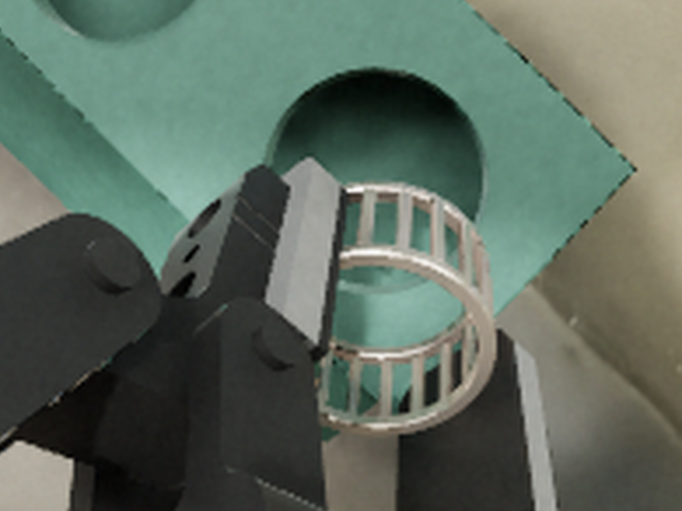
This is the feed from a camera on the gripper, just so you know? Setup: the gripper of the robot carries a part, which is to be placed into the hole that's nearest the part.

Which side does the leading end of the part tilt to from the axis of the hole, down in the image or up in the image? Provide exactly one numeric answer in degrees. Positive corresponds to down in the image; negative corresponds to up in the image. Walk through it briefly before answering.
Leading end at [380, 274]
10 mm back along its center line: [376, 315]
If it were straight, that would be at [378, 283]
The difference has a component of 33.5 px down in the image
At about 6.96 px/mm, that's 33.5 / 6.96 = 4.8 mm
Its tail end leans asin(4.8 / 10) = 29° that way, so its leading end points up in the image
So: -29
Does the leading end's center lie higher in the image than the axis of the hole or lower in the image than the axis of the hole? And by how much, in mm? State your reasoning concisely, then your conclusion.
Leading end at [380, 274], hole at [374, 181]
Gap along the axis ≈ 16.9 mm
Pushed straight in, it lands at [382, 261]
Its miss has a component of 80.3 px down in the image
Scale that way ≈ 5.92 px/mm
Offset = 80.3 / 5.92 = 13.6 mm
So: lower, 13.6 mm
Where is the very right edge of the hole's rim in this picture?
[488, 181]
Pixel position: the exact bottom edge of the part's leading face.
[382, 357]
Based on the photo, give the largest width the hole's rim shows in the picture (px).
227 px
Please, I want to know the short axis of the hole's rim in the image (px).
225 px
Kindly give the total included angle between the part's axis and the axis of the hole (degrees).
29°
